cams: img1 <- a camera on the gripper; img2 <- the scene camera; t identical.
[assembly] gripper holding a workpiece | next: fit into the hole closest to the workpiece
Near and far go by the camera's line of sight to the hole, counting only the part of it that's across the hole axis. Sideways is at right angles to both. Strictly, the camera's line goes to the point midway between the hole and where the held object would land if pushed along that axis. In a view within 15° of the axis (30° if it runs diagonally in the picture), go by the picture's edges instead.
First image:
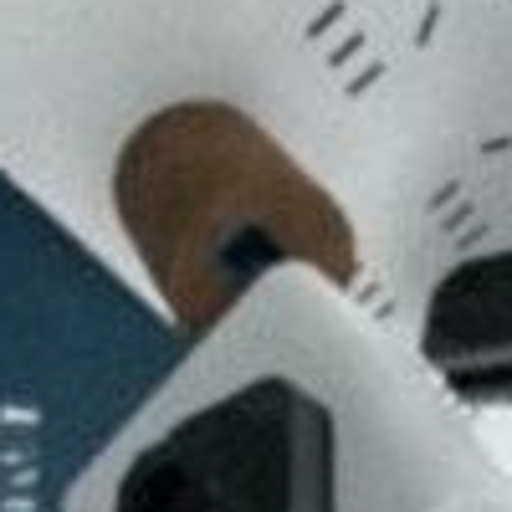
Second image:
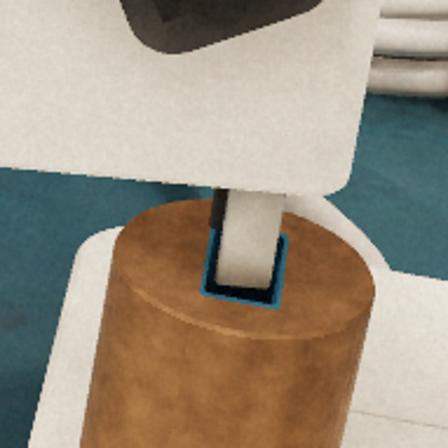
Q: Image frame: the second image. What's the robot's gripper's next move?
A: Twist the workpiece 8° clockwise, as seen from its back end. Move the workpiece 0.09 cm right and 0.23 cm away from the camera. Then push it straight in.
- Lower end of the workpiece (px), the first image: (273, 295)
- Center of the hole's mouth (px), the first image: (264, 275)
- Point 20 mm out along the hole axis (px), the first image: (312, 339)
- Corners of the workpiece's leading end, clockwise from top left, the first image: (254, 254), (317, 303), (290, 332), (226, 285)
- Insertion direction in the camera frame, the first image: [-0.40, -0.58, 0.71]
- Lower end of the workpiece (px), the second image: (238, 257)
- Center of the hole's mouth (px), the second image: (245, 264)
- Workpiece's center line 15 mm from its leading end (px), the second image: (257, 142)
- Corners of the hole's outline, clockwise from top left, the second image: (215, 224), (285, 237), (276, 305), (203, 291)
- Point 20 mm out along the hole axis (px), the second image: (275, 112)
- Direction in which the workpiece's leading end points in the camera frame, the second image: [-0.10, 0.85, 0.52]
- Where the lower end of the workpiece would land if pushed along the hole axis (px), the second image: (235, 272)
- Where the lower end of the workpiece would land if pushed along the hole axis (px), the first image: (268, 289)
